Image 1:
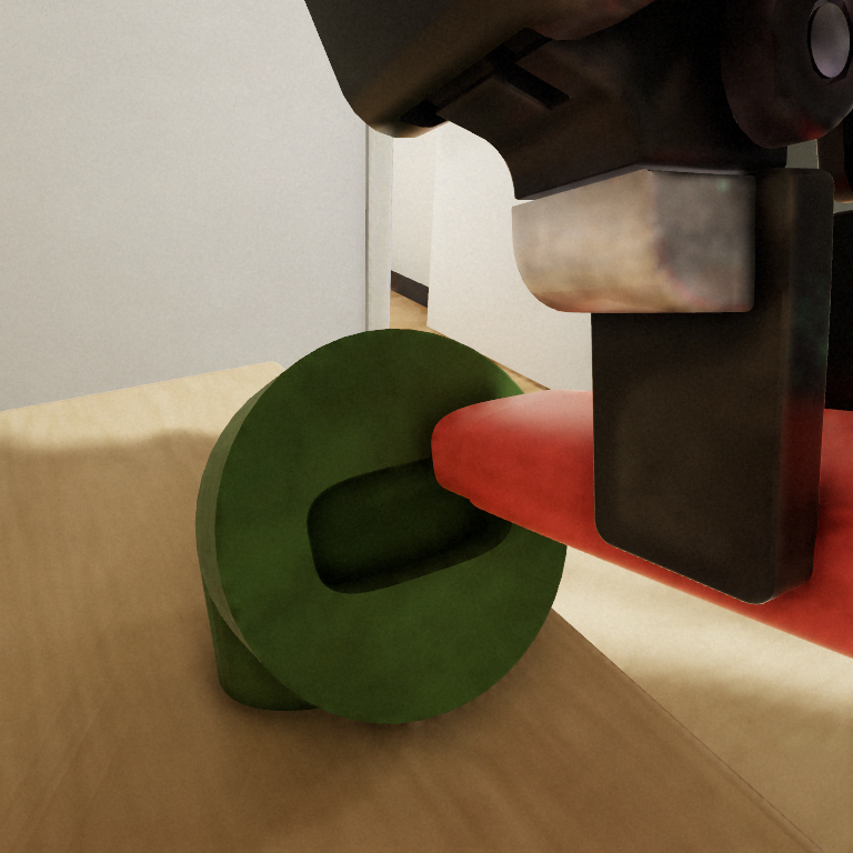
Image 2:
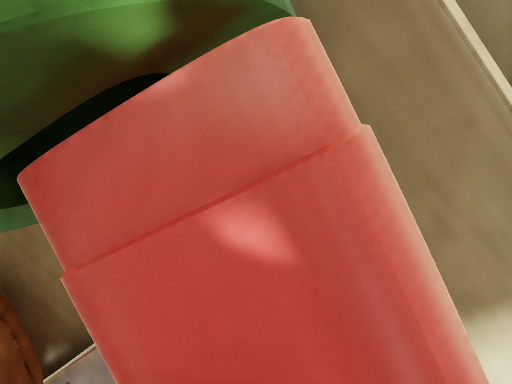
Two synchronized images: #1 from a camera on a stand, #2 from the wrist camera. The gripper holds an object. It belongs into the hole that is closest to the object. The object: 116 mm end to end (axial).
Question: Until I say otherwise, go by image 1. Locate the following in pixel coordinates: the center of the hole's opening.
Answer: [418, 518]

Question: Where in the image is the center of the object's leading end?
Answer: [514, 438]

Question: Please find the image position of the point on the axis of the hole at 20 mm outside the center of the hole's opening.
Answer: [470, 520]

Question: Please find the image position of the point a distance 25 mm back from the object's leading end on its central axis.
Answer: [598, 457]

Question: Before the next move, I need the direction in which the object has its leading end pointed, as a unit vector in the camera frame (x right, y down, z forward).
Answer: [-0.46, -0.12, 0.88]

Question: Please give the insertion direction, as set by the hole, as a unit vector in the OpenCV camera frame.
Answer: [-0.46, 0.11, 0.88]

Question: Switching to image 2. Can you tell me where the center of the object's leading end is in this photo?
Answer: [154, 100]

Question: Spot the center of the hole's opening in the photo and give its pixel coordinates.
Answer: [74, 150]

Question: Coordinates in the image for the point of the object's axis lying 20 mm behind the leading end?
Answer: [230, 250]

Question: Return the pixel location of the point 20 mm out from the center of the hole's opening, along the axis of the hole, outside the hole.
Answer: [120, 272]

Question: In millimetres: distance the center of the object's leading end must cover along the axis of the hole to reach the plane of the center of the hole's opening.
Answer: 5.3 mm

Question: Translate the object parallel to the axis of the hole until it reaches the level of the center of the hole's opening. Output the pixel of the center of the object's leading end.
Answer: [138, 61]

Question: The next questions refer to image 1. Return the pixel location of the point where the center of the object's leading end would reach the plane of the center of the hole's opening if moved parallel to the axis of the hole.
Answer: [500, 440]

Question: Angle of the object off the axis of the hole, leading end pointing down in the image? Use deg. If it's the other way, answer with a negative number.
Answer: -13

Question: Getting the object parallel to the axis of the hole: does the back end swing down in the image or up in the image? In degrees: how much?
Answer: 13° up

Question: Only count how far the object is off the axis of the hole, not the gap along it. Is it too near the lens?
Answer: No
